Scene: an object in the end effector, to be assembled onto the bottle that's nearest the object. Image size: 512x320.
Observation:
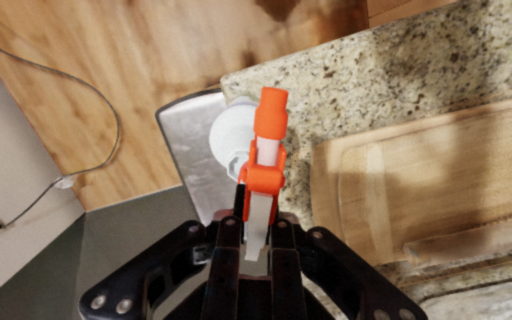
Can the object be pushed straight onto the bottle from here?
Not yet. Swing the object's tail end 2° to the right, pivoting on its leading end. Move the object 14.4 mm to the left and 2.9 mm nearer to the camera. Then guide it straight on.
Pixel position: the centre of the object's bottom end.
(258, 175)
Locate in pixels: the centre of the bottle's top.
(241, 168)
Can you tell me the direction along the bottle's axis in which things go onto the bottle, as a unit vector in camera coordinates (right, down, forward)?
[-0.02, -0.36, 0.93]
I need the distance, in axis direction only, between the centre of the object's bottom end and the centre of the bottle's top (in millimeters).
8.0 mm
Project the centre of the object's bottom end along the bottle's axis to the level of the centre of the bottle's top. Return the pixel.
(257, 171)
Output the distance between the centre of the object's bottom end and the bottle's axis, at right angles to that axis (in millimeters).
14.7 mm
